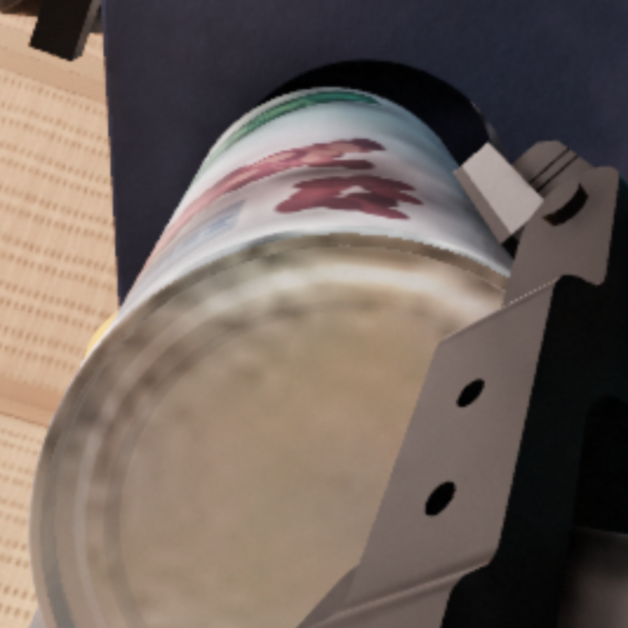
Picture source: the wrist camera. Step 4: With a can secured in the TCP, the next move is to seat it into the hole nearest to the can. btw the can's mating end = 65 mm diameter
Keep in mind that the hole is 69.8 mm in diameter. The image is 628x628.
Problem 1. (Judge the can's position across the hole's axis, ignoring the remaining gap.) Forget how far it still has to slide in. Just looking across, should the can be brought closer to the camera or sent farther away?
closer
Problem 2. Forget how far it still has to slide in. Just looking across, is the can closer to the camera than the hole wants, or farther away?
farther away
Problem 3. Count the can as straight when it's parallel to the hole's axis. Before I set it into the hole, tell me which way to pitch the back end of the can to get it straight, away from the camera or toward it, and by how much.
Away from the camera by 2.0°
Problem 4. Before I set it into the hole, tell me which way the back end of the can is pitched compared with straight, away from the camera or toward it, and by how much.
Toward the camera by 2.0°
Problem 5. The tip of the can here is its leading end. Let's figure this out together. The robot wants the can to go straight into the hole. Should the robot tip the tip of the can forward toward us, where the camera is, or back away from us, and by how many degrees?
Forward toward us, 2.0 degrees.
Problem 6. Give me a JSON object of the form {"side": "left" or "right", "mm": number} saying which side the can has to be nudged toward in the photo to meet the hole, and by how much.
{"side": "right", "mm": 9}
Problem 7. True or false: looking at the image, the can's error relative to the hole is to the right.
False
